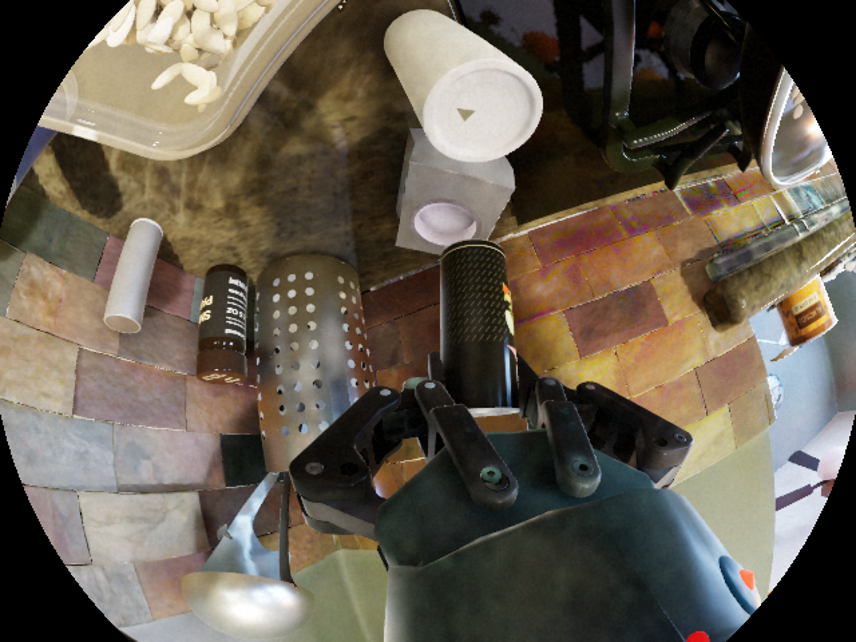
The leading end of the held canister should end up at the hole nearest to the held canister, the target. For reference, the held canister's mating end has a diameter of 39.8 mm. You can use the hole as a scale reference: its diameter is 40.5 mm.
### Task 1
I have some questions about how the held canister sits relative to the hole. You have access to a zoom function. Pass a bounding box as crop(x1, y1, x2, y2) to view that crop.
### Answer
crop(270, 80, 640, 450)
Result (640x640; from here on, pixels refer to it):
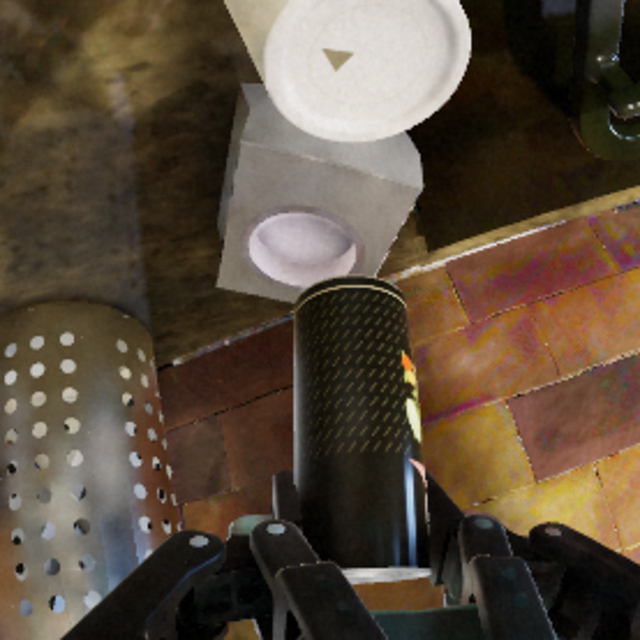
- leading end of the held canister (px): (350, 307)
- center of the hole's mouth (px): (302, 252)
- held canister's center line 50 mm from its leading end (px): (360, 443)
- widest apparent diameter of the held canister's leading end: 112 px
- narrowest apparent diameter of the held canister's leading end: 62 px
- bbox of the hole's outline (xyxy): [249, 212, 355, 286]
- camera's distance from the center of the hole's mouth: 19.9 cm
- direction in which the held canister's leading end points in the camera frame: [0.00, -0.93, 0.37]
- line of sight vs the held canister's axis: 56°
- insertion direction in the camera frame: [0.13, -0.89, 0.43]
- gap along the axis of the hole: 23 mm
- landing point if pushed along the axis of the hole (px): (352, 259)
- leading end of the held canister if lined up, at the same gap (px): (295, 300)
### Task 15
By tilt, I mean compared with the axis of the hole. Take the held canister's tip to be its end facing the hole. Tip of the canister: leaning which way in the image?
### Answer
Left
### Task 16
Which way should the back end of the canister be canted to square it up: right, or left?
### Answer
It should be canted left.
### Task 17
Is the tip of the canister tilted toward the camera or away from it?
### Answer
toward
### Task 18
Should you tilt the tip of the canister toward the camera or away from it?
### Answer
away
